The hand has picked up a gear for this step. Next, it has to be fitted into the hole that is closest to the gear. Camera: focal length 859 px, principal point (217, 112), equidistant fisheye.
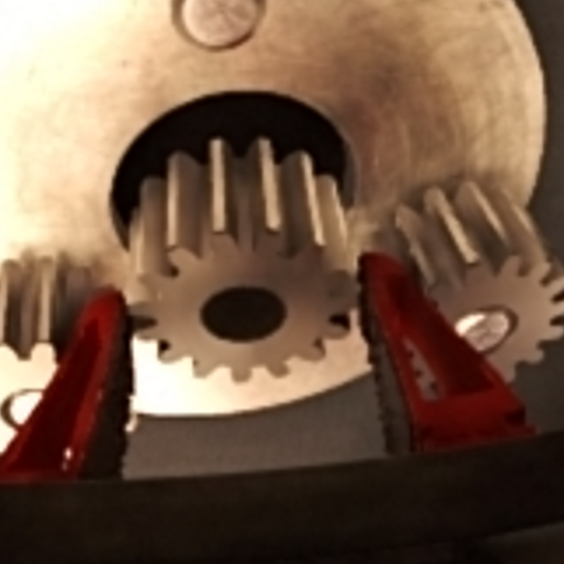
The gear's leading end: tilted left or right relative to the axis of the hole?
right

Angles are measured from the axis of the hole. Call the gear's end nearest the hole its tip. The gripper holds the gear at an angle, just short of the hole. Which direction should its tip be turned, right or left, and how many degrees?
Left, 7 degrees

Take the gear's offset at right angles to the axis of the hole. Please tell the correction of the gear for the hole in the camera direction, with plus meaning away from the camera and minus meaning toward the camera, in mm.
-2.2 mm

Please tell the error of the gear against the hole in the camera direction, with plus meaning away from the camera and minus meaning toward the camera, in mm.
+2.2 mm

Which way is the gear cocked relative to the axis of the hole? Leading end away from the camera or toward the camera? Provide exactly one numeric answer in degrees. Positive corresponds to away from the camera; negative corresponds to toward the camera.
-3

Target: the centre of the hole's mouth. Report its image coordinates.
(235, 198)

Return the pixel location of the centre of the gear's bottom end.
(237, 219)

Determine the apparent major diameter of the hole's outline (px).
247 px

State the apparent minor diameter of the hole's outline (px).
195 px

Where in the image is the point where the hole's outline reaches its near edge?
(209, 94)

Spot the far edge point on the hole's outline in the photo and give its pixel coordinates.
(256, 286)

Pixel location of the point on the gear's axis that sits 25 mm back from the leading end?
(243, 312)

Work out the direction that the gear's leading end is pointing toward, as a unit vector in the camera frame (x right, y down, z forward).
[-0.02, -0.58, 0.82]

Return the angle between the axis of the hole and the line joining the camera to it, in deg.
38°

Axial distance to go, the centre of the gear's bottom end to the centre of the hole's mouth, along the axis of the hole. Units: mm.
4.0 mm

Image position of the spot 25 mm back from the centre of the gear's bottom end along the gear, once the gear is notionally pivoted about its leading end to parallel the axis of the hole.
(258, 304)

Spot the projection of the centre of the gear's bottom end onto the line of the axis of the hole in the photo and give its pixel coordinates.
(238, 210)

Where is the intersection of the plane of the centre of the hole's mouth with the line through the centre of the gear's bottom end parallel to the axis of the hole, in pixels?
(234, 207)
